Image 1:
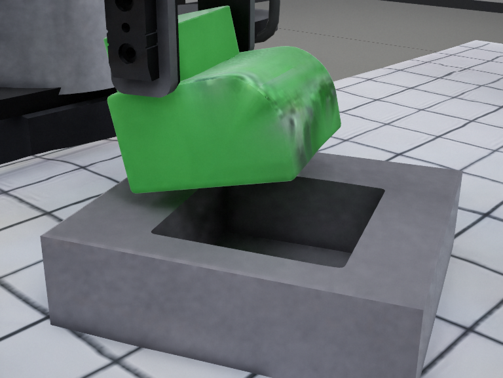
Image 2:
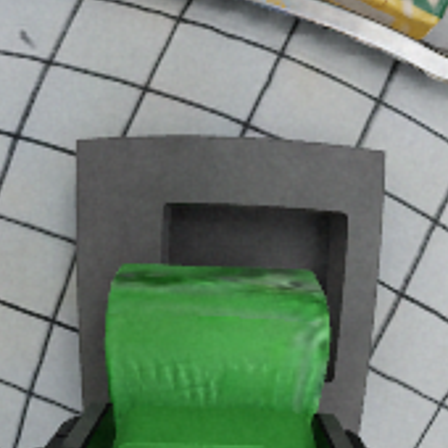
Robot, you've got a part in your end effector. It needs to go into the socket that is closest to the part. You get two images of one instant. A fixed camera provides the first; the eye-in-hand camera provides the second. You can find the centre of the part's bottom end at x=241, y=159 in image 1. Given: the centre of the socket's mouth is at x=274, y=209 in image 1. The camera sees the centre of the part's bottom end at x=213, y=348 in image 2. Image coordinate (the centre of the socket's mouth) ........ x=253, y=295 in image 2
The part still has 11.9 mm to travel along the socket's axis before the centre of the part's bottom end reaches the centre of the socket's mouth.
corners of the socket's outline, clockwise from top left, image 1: x=145, y=233, x=224, y=166, x=386, y=188, x=343, y=269
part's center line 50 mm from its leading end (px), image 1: x=212, y=27
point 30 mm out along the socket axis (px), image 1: x=276, y=129
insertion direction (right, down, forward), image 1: [-0.01, 0.92, 0.38]
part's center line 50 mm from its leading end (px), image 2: x=210, y=431
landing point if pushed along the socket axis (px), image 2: x=213, y=341
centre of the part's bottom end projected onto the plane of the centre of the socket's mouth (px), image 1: x=241, y=188
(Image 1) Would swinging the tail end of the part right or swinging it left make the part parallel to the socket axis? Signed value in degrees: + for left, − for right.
-12
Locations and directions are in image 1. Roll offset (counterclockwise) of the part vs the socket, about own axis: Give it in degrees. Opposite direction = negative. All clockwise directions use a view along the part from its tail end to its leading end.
0
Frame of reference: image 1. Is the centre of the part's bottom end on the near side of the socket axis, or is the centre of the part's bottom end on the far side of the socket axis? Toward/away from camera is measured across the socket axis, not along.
far side
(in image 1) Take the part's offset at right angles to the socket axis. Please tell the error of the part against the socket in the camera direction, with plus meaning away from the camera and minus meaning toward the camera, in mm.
+19.5 mm
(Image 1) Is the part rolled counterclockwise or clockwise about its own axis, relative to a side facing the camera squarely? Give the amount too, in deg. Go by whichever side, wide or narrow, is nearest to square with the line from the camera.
clockwise, 26 degrees
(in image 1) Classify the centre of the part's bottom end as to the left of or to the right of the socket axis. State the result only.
left
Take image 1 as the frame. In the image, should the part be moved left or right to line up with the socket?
Right
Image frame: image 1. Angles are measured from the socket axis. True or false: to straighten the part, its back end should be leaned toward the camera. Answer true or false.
true
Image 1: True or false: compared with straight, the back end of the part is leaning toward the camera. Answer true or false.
false
